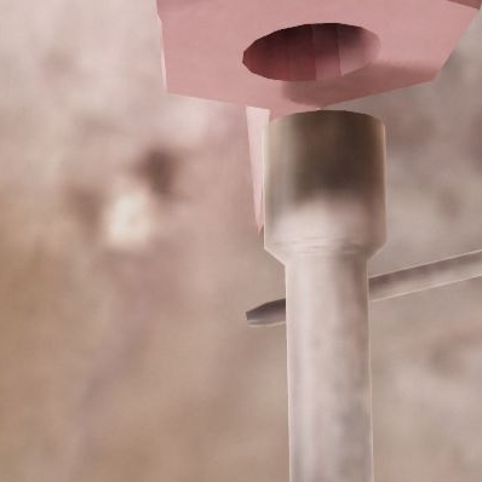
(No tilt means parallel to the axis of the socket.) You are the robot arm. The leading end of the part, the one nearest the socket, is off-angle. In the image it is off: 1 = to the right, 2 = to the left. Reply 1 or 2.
1
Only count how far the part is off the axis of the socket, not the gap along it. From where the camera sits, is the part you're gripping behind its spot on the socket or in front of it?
Behind
